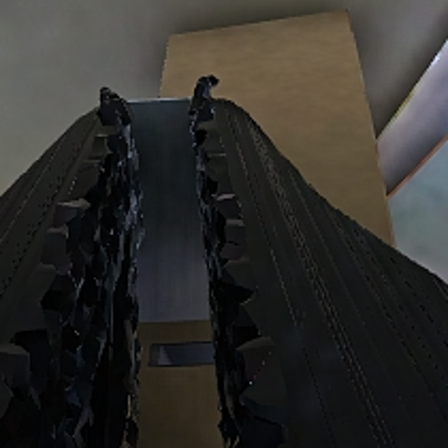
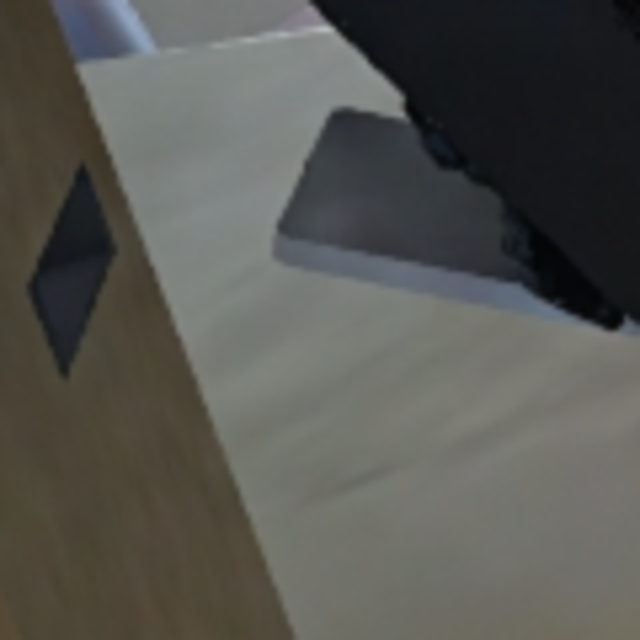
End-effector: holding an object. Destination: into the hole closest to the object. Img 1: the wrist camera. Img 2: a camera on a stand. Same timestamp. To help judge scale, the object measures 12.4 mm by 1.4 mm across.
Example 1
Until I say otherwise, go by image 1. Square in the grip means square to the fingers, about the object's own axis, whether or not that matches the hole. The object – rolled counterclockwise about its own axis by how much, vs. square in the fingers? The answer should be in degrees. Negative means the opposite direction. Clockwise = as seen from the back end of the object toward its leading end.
1

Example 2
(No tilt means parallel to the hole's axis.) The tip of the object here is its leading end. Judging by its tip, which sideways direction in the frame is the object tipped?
Left

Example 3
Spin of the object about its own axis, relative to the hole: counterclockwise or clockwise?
counterclockwise

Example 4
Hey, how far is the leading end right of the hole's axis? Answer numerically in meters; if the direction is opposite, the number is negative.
-0.001

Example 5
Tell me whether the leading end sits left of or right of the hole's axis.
left

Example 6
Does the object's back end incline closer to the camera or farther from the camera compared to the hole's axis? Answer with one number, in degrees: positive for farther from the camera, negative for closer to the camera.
26

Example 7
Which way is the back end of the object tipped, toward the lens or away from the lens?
Away from the lens

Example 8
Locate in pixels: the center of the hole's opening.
x=207, y=353

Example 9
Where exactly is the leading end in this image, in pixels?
x=182, y=319

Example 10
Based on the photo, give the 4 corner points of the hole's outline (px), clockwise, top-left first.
x=160, y=345, x=257, y=339, x=257, y=360, x=158, y=365

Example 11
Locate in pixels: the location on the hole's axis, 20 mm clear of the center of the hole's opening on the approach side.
x=175, y=276

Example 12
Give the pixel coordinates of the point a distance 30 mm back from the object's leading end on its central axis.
x=165, y=107

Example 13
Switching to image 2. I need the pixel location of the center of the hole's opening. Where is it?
x=73, y=267

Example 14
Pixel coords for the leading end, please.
x=299, y=180

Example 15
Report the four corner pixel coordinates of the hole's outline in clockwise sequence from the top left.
x=81, y=178, x=109, y=251, x=65, y=362, x=35, y=284

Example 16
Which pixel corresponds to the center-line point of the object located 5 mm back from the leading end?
x=414, y=205

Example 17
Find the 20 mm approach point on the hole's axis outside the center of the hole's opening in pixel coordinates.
x=524, y=120

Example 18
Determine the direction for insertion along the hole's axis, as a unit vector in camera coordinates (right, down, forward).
[-0.95, 0.31, 0.04]

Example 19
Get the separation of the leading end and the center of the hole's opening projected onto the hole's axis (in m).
0.010 m

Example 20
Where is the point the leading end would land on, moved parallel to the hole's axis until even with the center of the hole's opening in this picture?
x=77, y=253

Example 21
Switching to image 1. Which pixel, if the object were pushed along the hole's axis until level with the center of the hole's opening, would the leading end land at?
x=197, y=354

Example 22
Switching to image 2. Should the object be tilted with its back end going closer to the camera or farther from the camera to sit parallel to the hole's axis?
closer

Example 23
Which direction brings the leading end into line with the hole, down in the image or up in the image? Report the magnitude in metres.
down, 0.001 m
